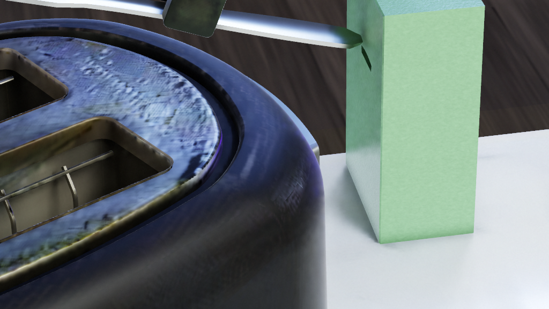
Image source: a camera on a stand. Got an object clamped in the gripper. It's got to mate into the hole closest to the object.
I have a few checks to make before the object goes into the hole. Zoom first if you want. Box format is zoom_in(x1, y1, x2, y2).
zoom_in(200, 0, 400, 200)
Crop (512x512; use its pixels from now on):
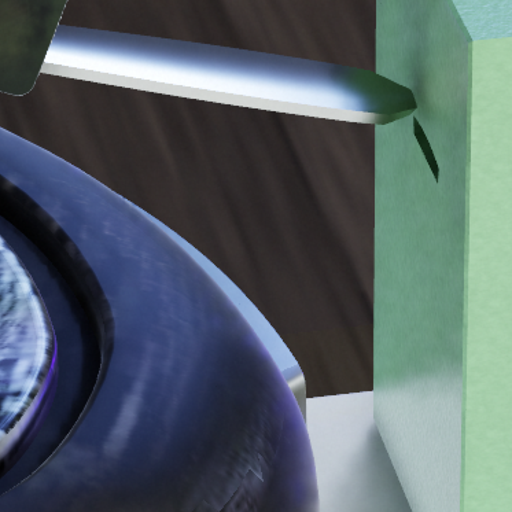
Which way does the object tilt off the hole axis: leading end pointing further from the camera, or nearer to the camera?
further
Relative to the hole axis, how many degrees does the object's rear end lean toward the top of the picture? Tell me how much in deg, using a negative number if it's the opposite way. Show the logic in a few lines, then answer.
Leading end at (412, 101)
50 mm back along its center line: (123, 58)
If it were straight, that would be at (115, 131)
The difference has a component of 72.0 px toward the top of the picture
At about 6.11 px/mm, that's 72.0 / 6.11 = 11.8 mm
Its rear end leans asin(11.8 / 50) = 14° that way, so its leading end points toward the bottom of the picture
Answer: 14
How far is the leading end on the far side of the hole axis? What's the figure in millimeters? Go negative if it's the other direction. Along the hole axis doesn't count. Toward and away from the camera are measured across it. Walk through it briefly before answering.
Leading end at (412, 101), hole at (425, 147)
Gap along the axis ≈ 1.0 mm
Pushed straight in, it lands at (418, 100)
Its miss has a component of 3.2 px further from the camera
Scale that way ≈ 1.22 px/mm
Offset = 3.2 / 1.22 = 2.6 mm
Answer: 2.6
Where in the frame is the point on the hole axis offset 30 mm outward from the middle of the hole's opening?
(248, 165)
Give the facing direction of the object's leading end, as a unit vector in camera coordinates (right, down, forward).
[0.96, 0.13, 0.26]
